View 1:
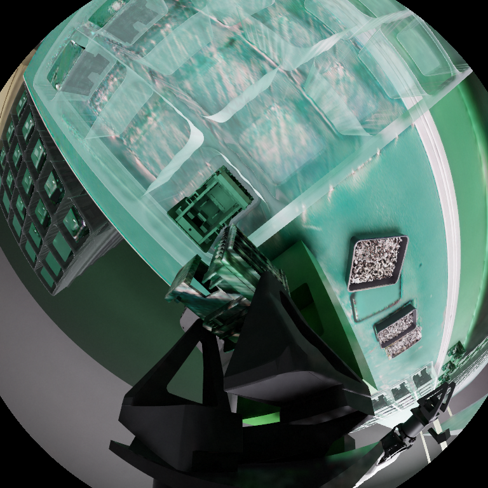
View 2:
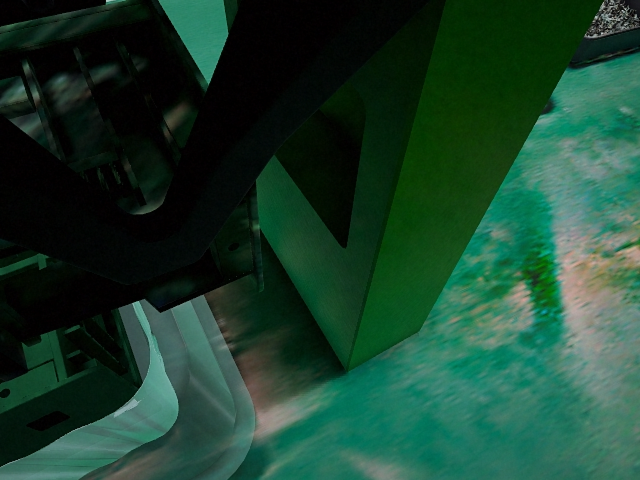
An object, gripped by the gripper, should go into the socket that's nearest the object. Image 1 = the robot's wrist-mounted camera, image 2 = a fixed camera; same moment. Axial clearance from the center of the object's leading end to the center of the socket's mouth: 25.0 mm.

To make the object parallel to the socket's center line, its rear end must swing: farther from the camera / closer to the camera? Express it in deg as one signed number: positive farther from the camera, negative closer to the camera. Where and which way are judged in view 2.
1
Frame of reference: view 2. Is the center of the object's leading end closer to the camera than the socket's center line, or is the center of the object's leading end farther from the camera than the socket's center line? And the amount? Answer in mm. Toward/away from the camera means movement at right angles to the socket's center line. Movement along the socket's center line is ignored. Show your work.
View 2: leading end at (209, 150), socket at (292, 112)
View 1: leading end at (256, 312), socket at (281, 324)
Let g be the gap along the axis, d the offset away from view 2's camera, and s the offset downward in view 2
s ≈ 1.7 mm
In view 2 it looks 21.9 mm out along the axis: 0.94 g + 0.34 d = 21.9
In view 1 it looks 5.1 mm across the axis (down is positive): -0.96 d + 0.27 s = 5.1
Solving: g = 25.0 mm, d = -4.8 mm
=> Closer, 4.8 mm
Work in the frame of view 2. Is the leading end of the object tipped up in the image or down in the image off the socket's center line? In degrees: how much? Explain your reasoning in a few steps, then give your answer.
Leading end at (209, 150)
20 mm back along its center line: (125, 177)
If it were straight, that would be at (126, 180)
The difference has a component of 2.9 px up in the image
At about 4.56 px/mm, that's 2.9 / 4.56 = 0.6 mm
Its rear end leans asin(0.6 / 20) = 2° that way, so its leading end points down in the image
=> Down, 2°
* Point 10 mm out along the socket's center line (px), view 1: (273, 317)
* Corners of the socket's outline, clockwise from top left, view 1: (251, 316), (306, 281), (325, 333), (250, 369)
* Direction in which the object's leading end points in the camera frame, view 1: [0.67, 0.68, 0.31]
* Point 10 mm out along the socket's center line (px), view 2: (257, 124)
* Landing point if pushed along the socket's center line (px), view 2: (300, 116)
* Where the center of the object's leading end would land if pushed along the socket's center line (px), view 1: (276, 329)
